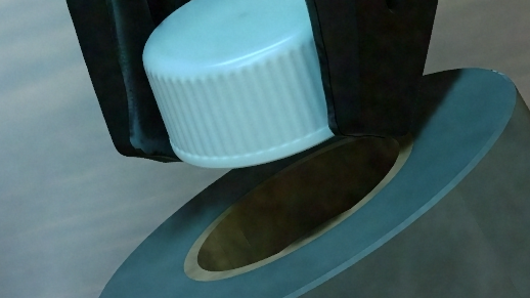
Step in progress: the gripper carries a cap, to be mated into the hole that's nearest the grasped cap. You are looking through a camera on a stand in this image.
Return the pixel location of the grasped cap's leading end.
(278, 112)
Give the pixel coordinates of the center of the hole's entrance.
(297, 202)
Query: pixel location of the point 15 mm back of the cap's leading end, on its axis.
(243, 15)
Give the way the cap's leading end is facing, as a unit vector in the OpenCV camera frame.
[0.31, 0.86, 0.40]
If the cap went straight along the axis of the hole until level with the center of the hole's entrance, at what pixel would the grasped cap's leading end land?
(318, 177)
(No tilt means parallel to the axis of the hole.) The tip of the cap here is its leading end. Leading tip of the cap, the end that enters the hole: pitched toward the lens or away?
Away
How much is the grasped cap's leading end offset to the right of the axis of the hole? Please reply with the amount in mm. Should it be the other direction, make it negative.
4
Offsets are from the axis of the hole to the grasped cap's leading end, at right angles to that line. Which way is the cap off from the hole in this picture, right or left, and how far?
Right, 4 mm
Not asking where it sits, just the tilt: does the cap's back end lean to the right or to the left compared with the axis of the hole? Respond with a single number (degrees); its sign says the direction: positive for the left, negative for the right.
-10
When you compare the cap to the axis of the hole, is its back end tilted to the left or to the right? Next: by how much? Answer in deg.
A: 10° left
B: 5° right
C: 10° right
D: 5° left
C
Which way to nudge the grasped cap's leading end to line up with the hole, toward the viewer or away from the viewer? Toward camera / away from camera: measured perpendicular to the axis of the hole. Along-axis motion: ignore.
Toward
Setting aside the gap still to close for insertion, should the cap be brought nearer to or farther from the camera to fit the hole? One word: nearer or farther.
nearer
